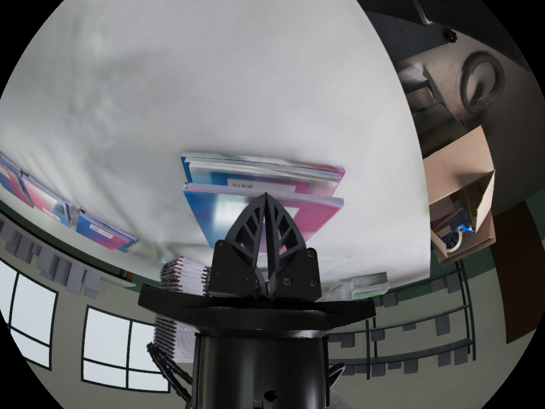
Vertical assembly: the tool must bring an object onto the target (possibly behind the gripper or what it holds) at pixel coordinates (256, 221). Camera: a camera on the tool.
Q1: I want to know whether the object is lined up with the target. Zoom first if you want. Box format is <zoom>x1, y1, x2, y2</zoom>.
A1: <zoom>120, 80, 430, 390</zoom>
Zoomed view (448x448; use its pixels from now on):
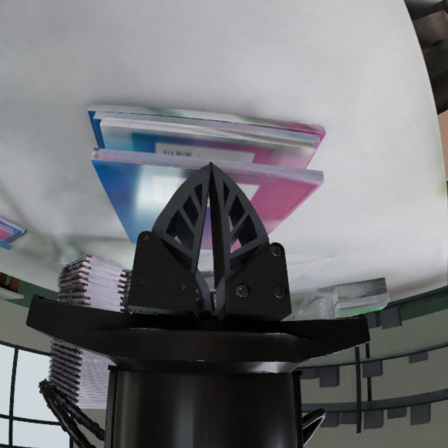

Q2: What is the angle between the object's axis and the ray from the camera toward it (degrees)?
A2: 70°

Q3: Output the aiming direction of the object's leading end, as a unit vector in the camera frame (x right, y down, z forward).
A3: [0.03, -0.89, 0.45]

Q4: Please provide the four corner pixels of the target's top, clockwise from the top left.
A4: (99, 124), (316, 149), (252, 247), (130, 236)

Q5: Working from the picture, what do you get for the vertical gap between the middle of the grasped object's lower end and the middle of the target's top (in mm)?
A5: 16.2 mm

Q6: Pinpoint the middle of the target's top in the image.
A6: (197, 205)

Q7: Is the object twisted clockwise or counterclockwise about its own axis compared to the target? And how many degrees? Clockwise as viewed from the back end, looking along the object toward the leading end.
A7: Clockwise, 1°

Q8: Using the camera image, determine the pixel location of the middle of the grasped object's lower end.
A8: (197, 215)

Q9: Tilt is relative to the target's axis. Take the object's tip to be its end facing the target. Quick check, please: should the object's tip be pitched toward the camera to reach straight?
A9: No

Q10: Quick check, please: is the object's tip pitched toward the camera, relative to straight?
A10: Yes

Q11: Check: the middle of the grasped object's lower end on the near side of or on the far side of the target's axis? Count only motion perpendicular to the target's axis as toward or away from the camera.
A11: Near side

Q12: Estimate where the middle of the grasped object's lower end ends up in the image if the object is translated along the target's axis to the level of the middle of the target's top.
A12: (199, 199)

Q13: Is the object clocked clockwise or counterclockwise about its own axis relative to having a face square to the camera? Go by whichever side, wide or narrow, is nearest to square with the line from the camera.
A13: Clockwise

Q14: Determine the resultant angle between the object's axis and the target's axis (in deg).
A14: 7°
